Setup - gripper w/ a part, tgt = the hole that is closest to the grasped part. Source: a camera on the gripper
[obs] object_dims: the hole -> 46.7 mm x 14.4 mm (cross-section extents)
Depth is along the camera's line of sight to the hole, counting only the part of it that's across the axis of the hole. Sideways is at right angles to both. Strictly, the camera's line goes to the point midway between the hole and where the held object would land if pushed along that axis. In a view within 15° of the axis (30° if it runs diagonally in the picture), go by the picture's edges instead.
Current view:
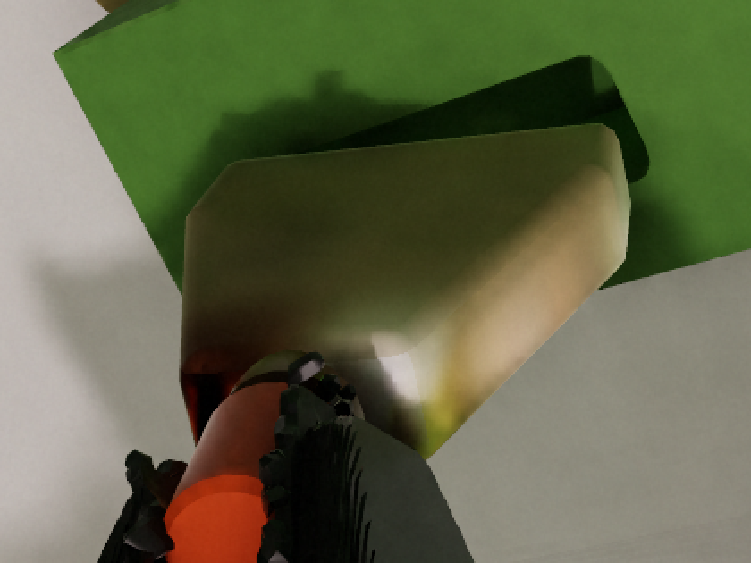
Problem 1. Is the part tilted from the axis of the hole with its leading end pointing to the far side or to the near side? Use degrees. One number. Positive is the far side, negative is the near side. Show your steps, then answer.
Leading end at (424, 184)
50 mm back along its center line: (263, 471)
If it were straight, that would be at (190, 504)
The difference has a component of 65.6 px to the near side
At about 10.06 px/mm, that's 65.6 / 10.06 = 6.5 mm
Its rear end leans asin(6.5 / 50) = 7° that way, so its leading end points to the far side
=> 7
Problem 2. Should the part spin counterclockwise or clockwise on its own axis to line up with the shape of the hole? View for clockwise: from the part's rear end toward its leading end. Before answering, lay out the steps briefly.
Across its leading end, its midline runs from (237, 202) to (625, 164)
Matched to the hole, that would run from (254, 248) to (609, 114)
So it's rolled about 15° clockwise
=> Counterclockwise
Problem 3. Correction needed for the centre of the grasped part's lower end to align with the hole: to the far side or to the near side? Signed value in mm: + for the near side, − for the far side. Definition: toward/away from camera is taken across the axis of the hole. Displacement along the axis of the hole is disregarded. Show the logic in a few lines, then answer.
Leading end at (424, 184), hole at (432, 176)
Gap along the axis ≈ 2.9 mm
Pushed straight in, it lands at (434, 171)
Its miss has a component of 5.0 px to the near side
Scale that way ≈ 7.92 px/mm
Offset = 5.0 / 7.92 = 0.6 mm
=> -0.6
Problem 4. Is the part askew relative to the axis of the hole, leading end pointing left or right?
Left
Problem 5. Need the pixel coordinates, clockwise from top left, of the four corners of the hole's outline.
(230, 176), (598, 48), (659, 175), (288, 287)
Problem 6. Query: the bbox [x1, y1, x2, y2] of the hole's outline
[230, 48, 659, 287]
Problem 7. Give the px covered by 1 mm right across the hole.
9.5
